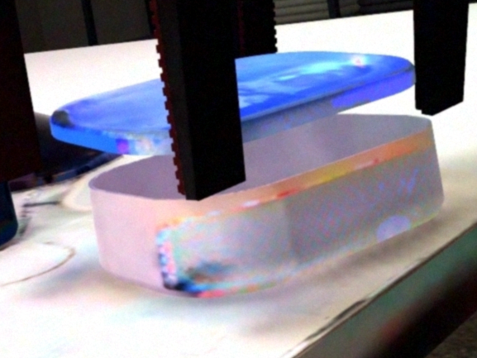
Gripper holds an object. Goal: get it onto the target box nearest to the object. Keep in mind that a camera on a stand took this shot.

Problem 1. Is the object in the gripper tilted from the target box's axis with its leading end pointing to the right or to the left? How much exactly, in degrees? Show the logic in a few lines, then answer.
Leading end at (236, 103)
10 mm back along its center line: (233, 77)
If it were straight, that would be at (231, 77)
The difference has a component of 1.1 px to the right
At about 2.67 px/mm, that's 1.1 / 2.67 = 0.4 mm
Its back end leans asin(0.4 / 10) = 2° that way, so its leading end points to the left
Answer: Left, 2°

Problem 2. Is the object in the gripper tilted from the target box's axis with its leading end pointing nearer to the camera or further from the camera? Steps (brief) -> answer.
If it were straight, the object would be seen about 82° from end-on
It's seen about 78° from end-on
Its back end leans 82 - 78 = 4° nearer to the camera, so its leading end points further from the camera
Answer: Further

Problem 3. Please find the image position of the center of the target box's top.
(261, 150)

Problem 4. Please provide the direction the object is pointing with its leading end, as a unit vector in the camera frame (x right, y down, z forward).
[0.13, 0.97, 0.19]

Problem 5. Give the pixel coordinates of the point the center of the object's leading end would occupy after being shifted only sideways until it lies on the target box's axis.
(253, 98)

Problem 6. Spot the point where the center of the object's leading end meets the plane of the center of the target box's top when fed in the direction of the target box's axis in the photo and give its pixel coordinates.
(244, 155)

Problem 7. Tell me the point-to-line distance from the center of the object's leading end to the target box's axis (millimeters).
8.5 mm
